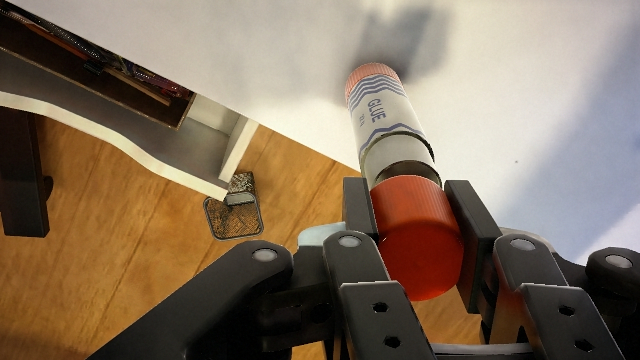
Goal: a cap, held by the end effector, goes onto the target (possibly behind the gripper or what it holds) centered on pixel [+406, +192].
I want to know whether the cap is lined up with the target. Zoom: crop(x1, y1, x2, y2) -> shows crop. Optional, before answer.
crop(320, 70, 520, 270)
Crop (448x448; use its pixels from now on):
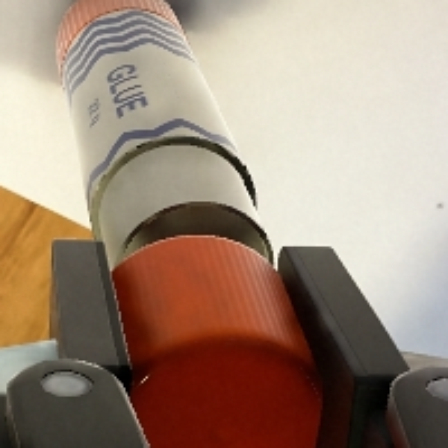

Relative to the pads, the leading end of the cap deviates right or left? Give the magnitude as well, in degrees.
Left, 0.6 degrees

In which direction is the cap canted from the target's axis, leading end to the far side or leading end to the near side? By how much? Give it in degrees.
Far side, 0.9 degrees

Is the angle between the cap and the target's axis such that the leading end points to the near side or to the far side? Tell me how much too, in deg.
Far side, 0.9 degrees

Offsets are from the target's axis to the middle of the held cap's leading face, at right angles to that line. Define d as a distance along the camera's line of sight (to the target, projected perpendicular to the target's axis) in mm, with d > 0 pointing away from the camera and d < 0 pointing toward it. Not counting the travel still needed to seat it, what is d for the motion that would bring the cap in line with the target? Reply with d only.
3

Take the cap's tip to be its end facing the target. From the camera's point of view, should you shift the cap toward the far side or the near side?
The far side

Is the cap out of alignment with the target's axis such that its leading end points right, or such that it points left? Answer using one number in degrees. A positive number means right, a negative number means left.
0.8

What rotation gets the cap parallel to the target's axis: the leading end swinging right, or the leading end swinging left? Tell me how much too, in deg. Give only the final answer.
Left, 0.8 degrees
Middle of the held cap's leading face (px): (188, 323)
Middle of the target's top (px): (193, 273)
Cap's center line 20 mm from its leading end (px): (213, 412)
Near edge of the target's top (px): (172, 205)
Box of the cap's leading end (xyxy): [87, 234, 290, 407]
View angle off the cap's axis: 33.0 degrees
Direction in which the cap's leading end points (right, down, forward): [-0.01, -0.47, 0.88]
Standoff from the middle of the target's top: 16 mm
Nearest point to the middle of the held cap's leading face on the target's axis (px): (213, 334)
